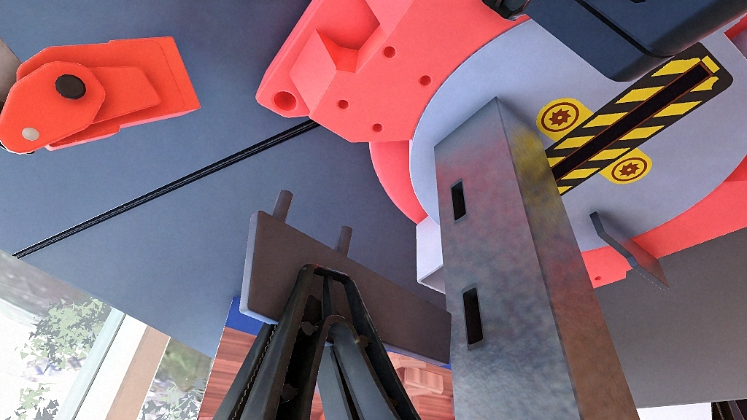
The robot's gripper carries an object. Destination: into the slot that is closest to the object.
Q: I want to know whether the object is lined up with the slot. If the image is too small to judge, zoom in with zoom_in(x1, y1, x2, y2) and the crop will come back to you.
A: zoom_in(260, 180, 500, 420)
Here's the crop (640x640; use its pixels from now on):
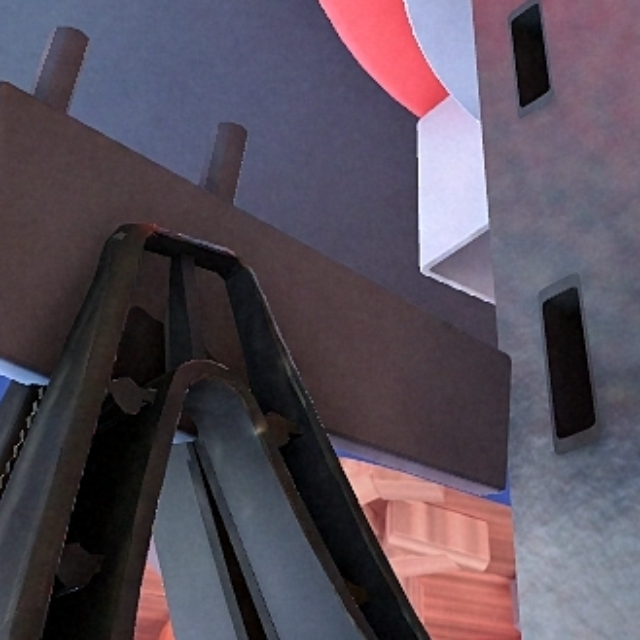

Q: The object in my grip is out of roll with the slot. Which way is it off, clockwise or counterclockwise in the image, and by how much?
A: Clockwise, by 9°.

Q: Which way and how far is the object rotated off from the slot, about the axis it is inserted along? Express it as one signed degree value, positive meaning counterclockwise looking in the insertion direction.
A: -9°

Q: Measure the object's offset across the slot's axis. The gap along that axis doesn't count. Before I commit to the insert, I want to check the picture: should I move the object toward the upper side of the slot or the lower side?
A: Move it toward the upper side in the picture.

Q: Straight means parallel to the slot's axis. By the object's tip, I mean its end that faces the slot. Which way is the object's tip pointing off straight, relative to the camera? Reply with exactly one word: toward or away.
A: away

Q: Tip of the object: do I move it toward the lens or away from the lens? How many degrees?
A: Toward the lens, 3°

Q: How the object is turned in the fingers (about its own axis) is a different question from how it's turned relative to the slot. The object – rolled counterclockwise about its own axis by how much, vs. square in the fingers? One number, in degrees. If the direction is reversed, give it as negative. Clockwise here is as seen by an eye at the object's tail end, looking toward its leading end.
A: -10

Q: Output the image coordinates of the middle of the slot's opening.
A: (567, 360)

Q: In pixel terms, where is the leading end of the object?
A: (498, 425)

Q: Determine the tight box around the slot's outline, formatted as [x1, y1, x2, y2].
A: [541, 284, 596, 441]

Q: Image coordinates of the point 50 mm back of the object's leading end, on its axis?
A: (124, 247)

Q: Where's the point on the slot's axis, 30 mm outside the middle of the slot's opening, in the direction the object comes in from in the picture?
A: (370, 258)

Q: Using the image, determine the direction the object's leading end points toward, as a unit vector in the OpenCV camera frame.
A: [0.74, 0.46, 0.49]

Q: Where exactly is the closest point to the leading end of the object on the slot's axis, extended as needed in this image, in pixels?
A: (531, 341)

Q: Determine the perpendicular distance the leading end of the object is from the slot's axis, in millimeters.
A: 9.8 mm
